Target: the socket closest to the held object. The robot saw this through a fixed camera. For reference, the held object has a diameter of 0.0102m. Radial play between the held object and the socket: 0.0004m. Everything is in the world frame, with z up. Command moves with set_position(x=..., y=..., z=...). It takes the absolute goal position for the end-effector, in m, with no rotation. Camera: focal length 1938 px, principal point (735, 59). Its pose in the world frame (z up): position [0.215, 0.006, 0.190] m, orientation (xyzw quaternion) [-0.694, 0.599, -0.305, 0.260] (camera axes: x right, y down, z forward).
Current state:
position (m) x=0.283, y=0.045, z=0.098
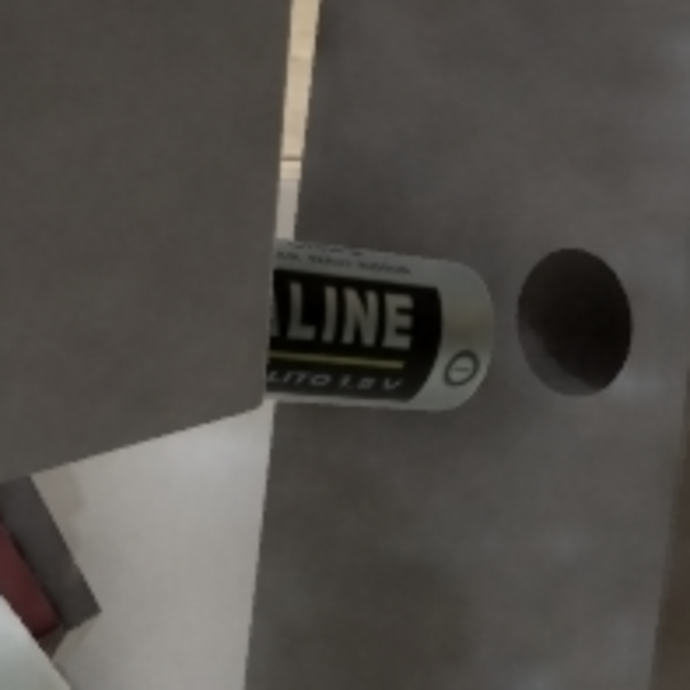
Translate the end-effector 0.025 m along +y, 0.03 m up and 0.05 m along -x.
set_position(x=0.233, y=0.070, z=0.128)
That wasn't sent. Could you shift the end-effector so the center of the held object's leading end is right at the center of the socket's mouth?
set_position(x=0.291, y=0.037, z=0.092)
